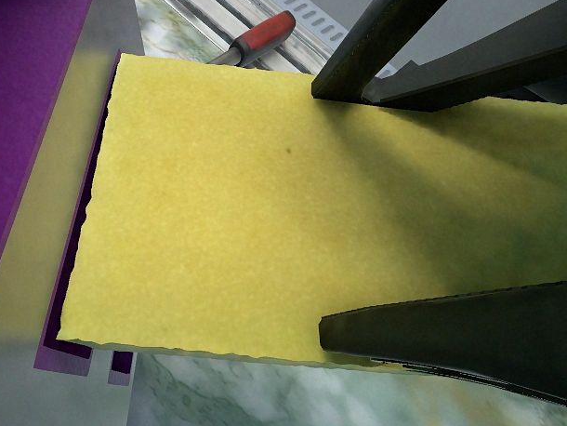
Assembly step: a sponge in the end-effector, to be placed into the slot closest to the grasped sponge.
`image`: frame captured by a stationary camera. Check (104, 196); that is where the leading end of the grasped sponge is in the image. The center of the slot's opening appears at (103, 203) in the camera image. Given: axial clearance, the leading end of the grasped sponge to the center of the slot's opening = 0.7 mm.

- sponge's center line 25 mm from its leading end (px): (210, 206)
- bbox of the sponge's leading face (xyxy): [51, 51, 133, 350]
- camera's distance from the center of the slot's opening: 8.4 cm
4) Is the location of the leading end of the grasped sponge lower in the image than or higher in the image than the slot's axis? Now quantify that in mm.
1.6 mm higher
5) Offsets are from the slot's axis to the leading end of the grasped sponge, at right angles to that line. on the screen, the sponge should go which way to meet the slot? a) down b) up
a
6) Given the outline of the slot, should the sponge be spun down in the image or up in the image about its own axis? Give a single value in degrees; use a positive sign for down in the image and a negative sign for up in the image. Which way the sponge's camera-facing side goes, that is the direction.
-3
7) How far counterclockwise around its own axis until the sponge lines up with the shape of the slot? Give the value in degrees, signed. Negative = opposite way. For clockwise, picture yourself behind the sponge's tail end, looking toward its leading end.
-3
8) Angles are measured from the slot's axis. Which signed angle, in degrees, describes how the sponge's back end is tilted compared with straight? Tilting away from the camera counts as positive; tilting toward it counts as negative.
+3°
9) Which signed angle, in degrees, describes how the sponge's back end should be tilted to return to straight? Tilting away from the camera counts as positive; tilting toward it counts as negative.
-3°
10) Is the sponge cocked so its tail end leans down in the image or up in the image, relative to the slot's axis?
down
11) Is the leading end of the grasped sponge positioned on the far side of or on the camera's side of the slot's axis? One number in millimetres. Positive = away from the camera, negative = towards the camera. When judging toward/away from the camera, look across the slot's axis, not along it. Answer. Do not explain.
-1.5
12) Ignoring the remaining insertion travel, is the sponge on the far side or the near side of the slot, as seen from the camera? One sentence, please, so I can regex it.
It is on the near side.
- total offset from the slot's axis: 2.2 mm
